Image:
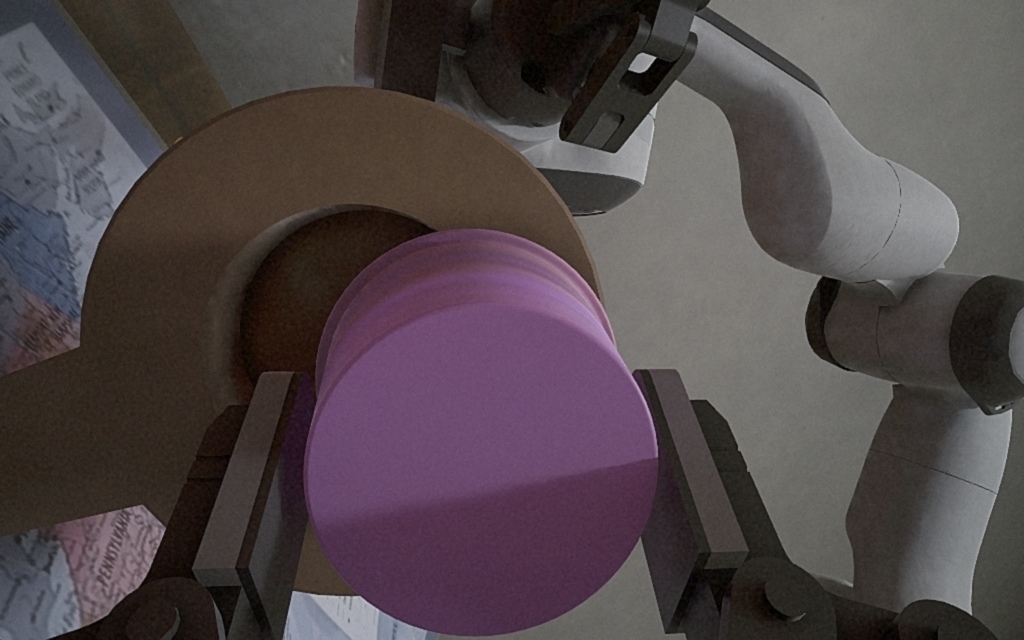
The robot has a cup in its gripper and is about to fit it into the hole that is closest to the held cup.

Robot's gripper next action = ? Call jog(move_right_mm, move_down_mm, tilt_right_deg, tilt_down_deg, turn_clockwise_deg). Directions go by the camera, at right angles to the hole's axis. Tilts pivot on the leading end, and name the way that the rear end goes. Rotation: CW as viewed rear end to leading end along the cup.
jog(-26.1, -5.1, 1, -3, 0)
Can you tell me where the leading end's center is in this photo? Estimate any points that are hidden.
(470, 379)
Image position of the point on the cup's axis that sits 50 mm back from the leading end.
(484, 467)
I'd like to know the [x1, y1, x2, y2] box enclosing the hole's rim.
[202, 204, 503, 495]
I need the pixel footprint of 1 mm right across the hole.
4.4
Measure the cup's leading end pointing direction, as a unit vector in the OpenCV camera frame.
[-0.11, -0.18, 0.98]
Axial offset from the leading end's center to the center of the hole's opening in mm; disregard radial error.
Unclear from nearly end-on: probably 0 to 9 mm. A look from the side would help.
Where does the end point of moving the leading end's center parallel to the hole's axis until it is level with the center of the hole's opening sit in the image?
(469, 373)
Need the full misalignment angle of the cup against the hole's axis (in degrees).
3°
